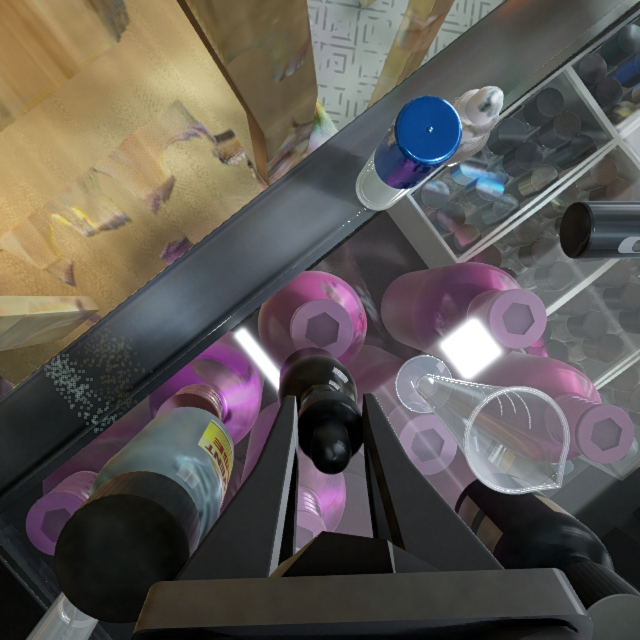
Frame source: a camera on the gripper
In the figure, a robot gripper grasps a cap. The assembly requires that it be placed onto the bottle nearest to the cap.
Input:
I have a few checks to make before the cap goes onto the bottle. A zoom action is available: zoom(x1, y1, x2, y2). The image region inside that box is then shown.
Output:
zoom(290, 360, 410, 480)
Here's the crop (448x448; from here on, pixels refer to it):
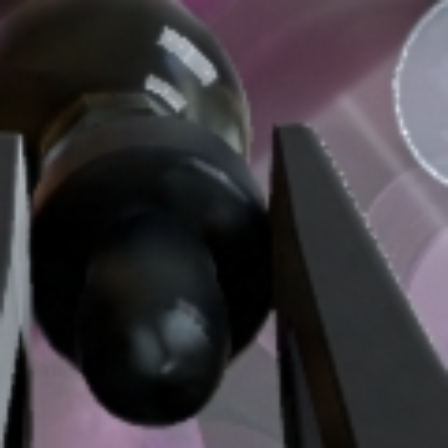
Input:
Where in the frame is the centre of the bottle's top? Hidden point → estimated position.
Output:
(122, 183)
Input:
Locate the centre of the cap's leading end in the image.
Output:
(148, 229)
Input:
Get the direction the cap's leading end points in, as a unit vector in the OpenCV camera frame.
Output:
[0.01, -0.11, 0.99]
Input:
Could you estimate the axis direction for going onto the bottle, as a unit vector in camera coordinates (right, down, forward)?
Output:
[-0.08, -0.04, 1.00]
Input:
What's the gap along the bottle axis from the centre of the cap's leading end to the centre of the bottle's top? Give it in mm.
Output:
Can't tell exactly from nearly end-on: about 22 to 43 mm. A side view would help.
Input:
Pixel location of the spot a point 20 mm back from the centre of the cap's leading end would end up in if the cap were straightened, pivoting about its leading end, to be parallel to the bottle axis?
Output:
(172, 289)
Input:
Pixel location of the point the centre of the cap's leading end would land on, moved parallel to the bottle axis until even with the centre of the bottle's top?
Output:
(122, 162)
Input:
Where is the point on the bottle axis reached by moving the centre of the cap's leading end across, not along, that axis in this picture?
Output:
(148, 253)
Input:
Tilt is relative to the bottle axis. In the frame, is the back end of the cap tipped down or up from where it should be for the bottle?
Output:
down
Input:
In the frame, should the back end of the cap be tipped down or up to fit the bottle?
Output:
up
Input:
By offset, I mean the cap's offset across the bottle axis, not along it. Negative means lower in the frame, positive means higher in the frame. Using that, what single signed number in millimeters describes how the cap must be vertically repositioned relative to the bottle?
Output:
-2 mm
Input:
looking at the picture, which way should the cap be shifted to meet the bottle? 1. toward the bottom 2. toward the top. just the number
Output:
1
